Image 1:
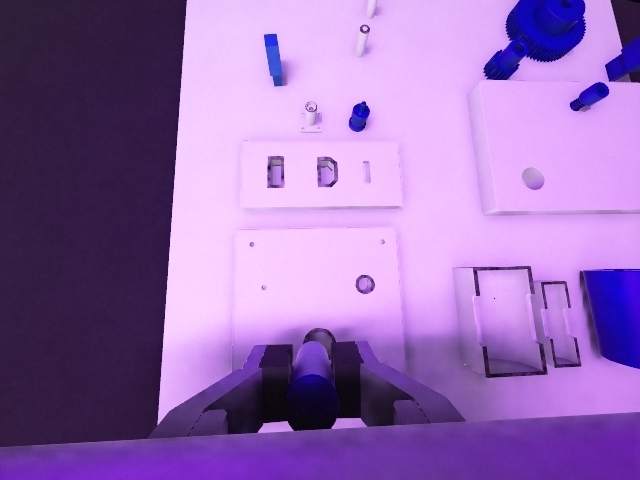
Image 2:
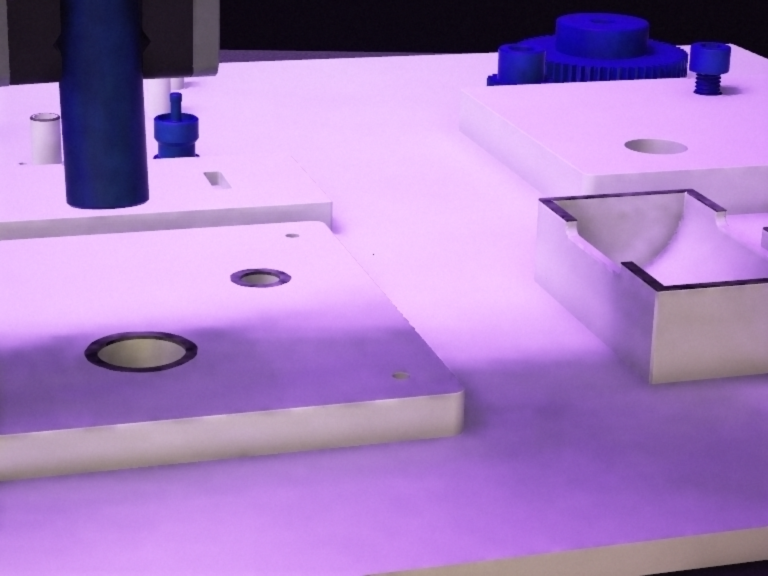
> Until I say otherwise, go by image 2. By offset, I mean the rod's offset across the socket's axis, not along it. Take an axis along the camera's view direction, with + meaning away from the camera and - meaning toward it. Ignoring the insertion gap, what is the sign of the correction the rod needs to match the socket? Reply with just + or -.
-
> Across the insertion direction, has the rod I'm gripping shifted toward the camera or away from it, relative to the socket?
It has shifted away from the camera.
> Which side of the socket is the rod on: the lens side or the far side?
the far side
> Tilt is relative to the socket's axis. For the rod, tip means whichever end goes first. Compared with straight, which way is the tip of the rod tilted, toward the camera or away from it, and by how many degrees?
Toward the camera, 7°
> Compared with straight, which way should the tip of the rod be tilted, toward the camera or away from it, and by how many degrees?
Away from the camera, 7°
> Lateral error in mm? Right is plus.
-6 mm
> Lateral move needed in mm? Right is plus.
6 mm
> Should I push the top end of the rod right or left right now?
Right
